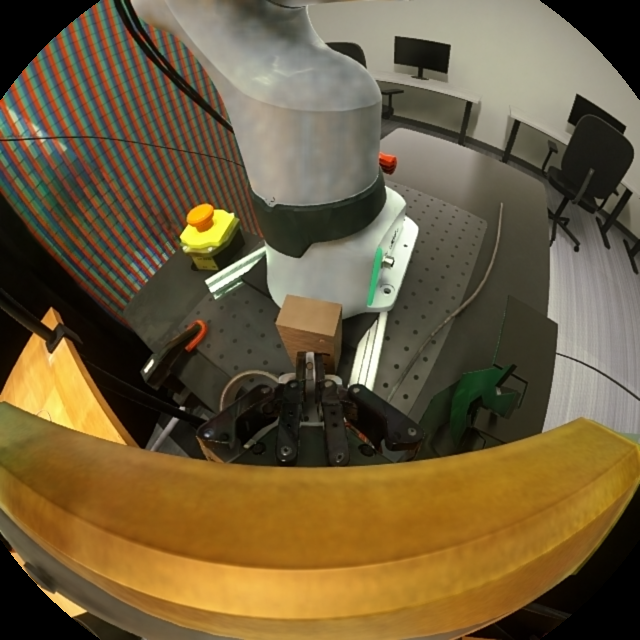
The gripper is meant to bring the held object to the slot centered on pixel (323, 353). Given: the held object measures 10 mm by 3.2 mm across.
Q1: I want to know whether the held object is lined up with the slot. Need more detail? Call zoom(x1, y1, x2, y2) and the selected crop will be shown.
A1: zoom(270, 300, 370, 400)
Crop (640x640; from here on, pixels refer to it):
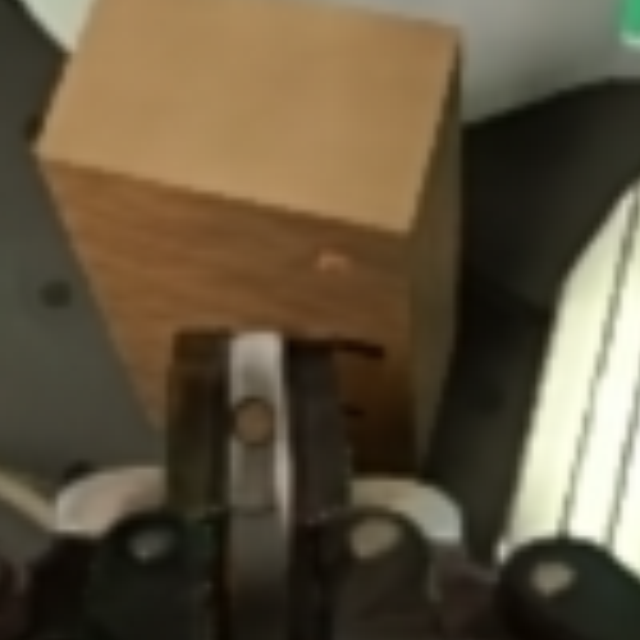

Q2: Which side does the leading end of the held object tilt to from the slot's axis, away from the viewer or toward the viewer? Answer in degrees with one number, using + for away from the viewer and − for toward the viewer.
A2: -15

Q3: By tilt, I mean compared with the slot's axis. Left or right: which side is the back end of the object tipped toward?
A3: Right

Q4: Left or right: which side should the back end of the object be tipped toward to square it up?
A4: Left

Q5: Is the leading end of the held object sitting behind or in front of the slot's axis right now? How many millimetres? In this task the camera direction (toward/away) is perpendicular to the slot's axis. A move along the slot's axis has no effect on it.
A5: Can't tell exactly from this view: somewhere between 19.0 mm in front and 9.0 mm in front. I'd look again from closer, or from another side.

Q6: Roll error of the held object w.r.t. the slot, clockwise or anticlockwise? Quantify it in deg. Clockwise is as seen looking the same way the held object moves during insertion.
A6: Hard to tell from this view: somewhere between 31° clockwise and 8° anticlockwise. I'd look again from closer, or from another side.

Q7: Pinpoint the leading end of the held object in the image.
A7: (257, 331)

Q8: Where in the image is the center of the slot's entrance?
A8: (343, 344)

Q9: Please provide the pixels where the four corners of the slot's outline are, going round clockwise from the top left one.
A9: (301, 328), (384, 346), (385, 360), (303, 342)

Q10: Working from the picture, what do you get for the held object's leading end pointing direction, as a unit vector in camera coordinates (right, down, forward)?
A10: [0.03, -0.98, 0.22]

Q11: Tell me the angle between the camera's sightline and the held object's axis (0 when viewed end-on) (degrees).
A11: 84

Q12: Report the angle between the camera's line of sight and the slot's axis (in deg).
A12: 69

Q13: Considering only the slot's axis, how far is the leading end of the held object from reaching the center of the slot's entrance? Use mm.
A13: 7.2 mm

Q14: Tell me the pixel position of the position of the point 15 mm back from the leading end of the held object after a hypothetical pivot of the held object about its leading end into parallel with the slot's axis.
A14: (226, 437)

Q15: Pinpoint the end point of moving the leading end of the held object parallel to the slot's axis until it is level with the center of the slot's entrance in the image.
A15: (272, 282)

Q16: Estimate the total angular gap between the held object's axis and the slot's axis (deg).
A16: 21
